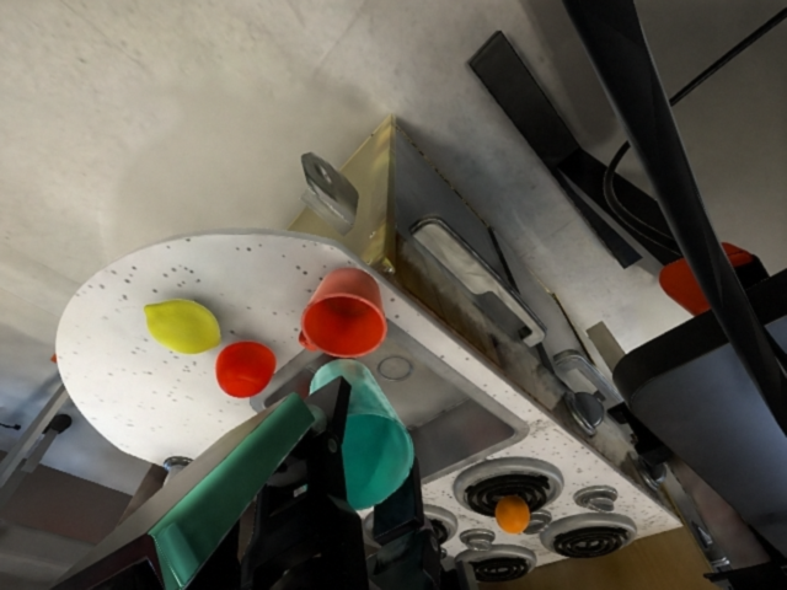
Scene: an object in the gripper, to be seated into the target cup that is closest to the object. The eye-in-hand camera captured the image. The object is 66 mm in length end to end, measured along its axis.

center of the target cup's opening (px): [344, 328]
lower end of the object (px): [342, 387]
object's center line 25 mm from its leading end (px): [347, 410]
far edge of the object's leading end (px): [340, 415]
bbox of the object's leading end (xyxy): [310, 357, 373, 415]
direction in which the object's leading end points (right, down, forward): [-0.24, -0.25, 0.94]
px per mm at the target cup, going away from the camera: 1.1
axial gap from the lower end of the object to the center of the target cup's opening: 46.4 mm
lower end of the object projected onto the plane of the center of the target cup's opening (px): [350, 332]
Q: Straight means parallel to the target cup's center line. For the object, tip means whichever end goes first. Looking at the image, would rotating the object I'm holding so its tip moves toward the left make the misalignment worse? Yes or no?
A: Yes
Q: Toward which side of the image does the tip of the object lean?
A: Left
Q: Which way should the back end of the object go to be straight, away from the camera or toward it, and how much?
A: Away from the camera, 24 degrees.
